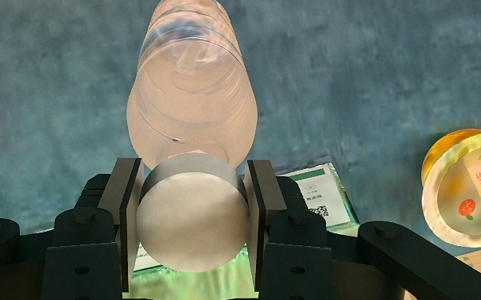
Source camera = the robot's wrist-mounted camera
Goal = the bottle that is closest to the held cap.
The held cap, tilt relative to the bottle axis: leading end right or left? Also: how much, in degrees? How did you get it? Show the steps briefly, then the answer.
Leading end at (194, 201)
10 mm back along its center line: (193, 218)
If it were straight, that would be at (194, 219)
The difference has a component of 0.4 px left
At about 3.73 px/mm, that's 0.4 / 3.73 = 0.1 mm
Its rear end leans asin(0.1 / 10) = 1° that way, so its leading end points right
=> 1° right
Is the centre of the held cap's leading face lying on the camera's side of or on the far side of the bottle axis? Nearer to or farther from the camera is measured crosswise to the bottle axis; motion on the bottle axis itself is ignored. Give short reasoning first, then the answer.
Leading end at (194, 201), bottle at (193, 184)
Gap along the axis ≈ 20.9 mm
Pushed straight on, it lands at (193, 169)
Its miss has a component of 15.1 px towards the camera
Scale that way ≈ 2.81 px/mm
Offset = 15.1 / 2.81 = 5.4 mm
=> camera's side
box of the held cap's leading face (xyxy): [140, 152, 247, 247]
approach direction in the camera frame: [-0.09, -0.42, 0.90]
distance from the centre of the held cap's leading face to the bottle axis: 5.4 mm
